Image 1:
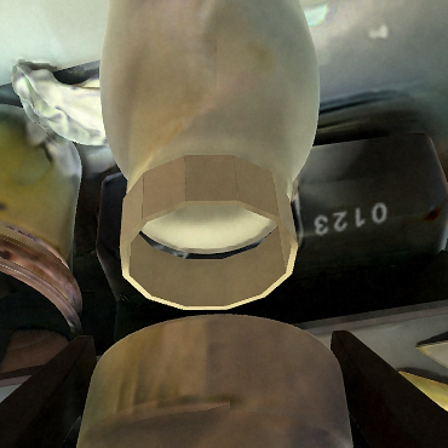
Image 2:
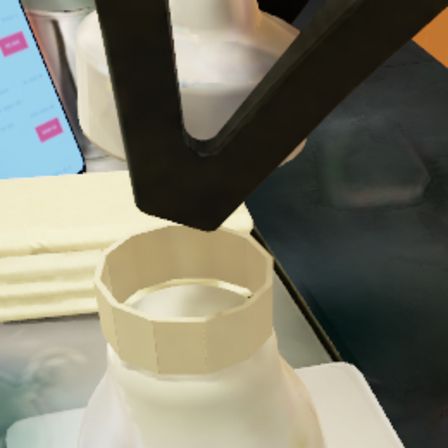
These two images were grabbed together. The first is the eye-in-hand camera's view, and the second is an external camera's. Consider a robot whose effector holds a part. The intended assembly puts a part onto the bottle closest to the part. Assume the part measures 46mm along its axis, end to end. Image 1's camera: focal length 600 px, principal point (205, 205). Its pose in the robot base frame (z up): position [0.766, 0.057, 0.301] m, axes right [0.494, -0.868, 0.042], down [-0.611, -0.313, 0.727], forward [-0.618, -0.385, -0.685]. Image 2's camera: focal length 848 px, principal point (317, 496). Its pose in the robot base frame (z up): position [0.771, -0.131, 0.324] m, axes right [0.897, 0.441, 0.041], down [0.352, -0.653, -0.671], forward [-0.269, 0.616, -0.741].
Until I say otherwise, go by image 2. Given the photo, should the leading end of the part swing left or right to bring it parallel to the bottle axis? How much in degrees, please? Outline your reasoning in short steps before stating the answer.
Leading end at (193, 130)
20 mm back along its center line: (196, 15)
If it were straight, that would be at (186, 16)
The difference has a component of 10.8 px right
At about 5.8 px/mm, that's 10.8 / 5.8 = 1.9 mm
Its rear end leans asin(1.9 / 20) = 5° that way, so its leading end points left
Final answer: right, 5°
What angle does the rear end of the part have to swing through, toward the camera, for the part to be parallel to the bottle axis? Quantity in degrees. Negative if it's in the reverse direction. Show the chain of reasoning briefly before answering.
Leading end at (193, 130)
20 mm back along its center line: (196, 15)
If it were straight, that would be at (186, 16)
The difference has a component of 0.7 px away from the camera
At about 2.11 px/mm, that's 0.7 / 2.11 = 0.3 mm
Its rear end leans asin(0.3 / 20) = 1° that way, so its leading end points toward the camera
Final answer: 1
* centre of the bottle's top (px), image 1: (208, 261)
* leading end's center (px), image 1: (215, 381)
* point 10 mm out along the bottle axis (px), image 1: (210, 299)
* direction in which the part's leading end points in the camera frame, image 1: [-0.02, -0.66, 0.75]
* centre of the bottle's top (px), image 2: (184, 268)
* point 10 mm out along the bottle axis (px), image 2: (181, 226)
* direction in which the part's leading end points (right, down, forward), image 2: [-0.13, 0.69, 0.71]
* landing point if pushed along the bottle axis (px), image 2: (203, 268)
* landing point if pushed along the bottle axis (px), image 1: (208, 249)
